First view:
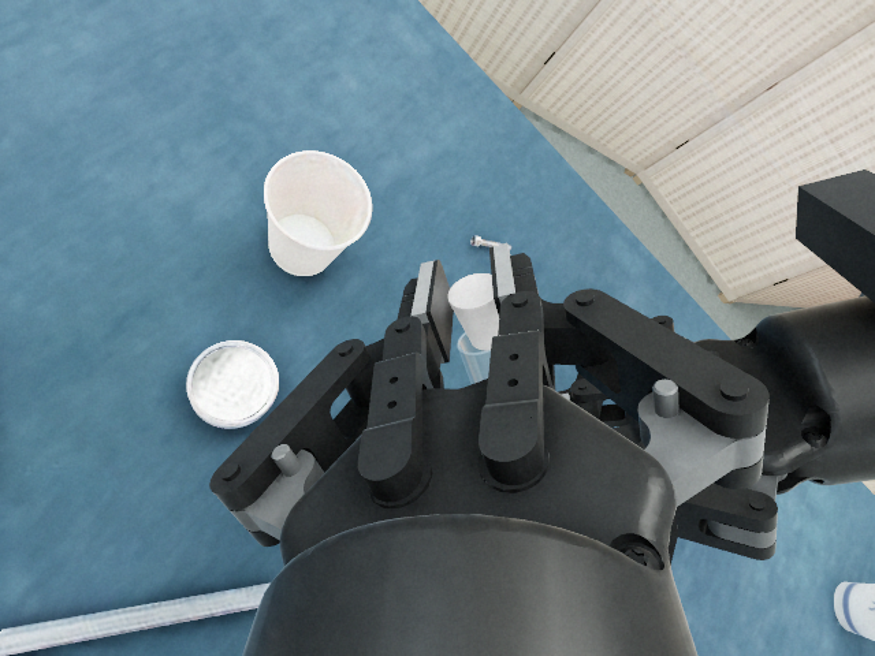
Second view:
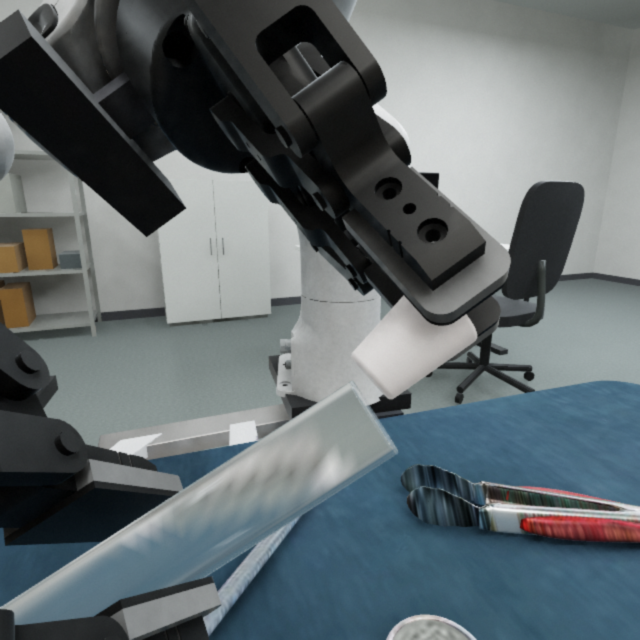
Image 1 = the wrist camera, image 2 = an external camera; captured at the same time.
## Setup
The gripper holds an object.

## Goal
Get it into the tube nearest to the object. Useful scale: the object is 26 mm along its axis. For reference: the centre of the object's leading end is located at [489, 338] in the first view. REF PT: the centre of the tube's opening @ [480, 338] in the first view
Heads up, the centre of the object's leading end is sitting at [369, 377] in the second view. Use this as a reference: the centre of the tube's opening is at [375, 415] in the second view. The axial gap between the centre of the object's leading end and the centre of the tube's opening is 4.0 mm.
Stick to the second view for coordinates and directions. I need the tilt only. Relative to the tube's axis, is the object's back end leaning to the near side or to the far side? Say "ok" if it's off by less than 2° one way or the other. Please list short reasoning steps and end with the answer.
Leading end at [369, 377]
20 mm back along its center line: [428, 325]
If it were straight, that would be at [437, 334]
The difference has a component of 0.3 px to the far side
At about 0.81 px/mm, that's 0.3 / 0.81 = 0.4 mm
Its back end leans asin(0.4 / 20) = 1° that way, so its leading end points to the near side
So: ok

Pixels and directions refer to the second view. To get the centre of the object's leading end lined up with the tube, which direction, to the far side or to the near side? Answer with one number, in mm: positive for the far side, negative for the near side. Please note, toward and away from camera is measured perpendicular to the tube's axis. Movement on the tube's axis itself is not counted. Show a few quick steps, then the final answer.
The second view: leading end at [369, 377], tube at [375, 415]
The first view: leading end at [489, 338], tube at [480, 338]
Let g be the gap along the axis, d the offset away from the second view's camera, and s the offset downward in the second view
s ≈ -8.5 mm
In the second view it looks 4.0 mm out along the axis: 1.0 g + 0.02 d = 4.0
In the first view it looks 3.6 mm across the axis (right is positive): -0.99 d - 0.11 s = 3.6
Solving: g = 4.1 mm, d = -2.7 mm
So: 2.7

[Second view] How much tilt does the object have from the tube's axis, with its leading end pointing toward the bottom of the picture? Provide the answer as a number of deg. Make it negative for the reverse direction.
9
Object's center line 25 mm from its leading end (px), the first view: [474, 292]
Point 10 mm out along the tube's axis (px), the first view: [473, 319]
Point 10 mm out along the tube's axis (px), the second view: [408, 394]
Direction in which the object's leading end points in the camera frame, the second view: [-0.75, 0.66, -0.05]
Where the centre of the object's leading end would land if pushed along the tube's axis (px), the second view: [356, 386]
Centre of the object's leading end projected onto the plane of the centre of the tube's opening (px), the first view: [491, 345]

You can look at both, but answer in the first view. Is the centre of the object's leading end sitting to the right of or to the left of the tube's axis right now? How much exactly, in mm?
Right, 3.7 mm

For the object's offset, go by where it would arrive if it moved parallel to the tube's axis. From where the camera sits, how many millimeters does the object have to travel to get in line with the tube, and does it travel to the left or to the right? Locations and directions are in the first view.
3.7 mm, to the left

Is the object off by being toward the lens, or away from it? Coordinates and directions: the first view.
Toward the lens, 8.1 mm.

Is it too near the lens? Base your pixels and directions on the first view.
Yes
